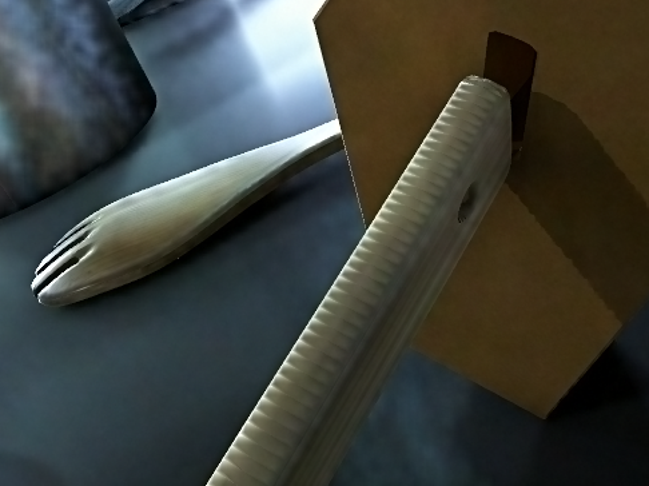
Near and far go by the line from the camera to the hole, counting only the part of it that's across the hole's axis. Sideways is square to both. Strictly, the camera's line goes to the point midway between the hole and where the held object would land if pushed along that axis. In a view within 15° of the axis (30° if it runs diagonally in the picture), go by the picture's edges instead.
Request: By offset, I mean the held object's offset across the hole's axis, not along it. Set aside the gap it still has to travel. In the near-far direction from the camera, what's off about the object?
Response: It's too far from the camera.

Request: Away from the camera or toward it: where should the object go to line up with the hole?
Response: Toward it

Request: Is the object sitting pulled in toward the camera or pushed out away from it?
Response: Pushed out away from the camera, 1.8 mm.

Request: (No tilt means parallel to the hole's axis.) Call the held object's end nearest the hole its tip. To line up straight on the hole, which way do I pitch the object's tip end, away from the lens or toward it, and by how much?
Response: Away from the lens, 13°

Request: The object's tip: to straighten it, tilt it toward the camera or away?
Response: Away, by 13°.
